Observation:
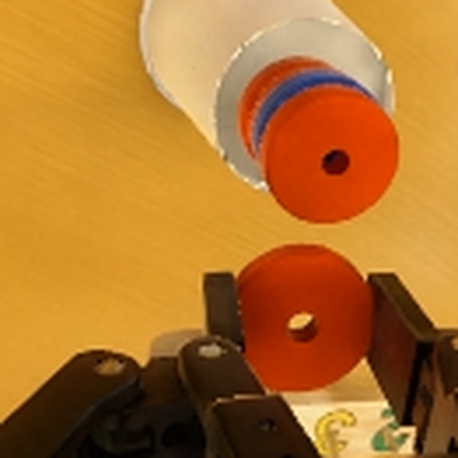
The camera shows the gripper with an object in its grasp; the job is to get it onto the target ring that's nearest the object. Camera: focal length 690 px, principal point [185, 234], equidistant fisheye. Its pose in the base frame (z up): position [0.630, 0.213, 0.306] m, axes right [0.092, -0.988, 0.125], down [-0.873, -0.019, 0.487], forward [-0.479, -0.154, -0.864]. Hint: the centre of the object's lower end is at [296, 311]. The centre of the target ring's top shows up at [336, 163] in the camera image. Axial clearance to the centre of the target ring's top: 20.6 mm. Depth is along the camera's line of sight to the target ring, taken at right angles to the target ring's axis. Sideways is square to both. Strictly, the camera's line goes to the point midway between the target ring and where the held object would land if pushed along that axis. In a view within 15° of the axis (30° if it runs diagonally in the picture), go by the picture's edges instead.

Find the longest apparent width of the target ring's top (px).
141
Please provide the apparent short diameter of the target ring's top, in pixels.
122
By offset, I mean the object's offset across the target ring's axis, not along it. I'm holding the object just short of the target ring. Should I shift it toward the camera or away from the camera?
I should shift it toward the camera.
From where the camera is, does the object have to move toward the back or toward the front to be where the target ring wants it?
front
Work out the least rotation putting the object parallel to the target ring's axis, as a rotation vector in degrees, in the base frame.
[7, -11, 0]
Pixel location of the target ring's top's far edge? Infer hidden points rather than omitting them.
[363, 215]
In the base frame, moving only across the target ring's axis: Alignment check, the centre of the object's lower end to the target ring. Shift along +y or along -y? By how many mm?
11.0 mm -y
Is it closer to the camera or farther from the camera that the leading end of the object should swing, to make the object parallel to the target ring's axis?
closer
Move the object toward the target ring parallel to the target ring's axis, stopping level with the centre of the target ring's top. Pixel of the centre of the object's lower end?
[277, 268]
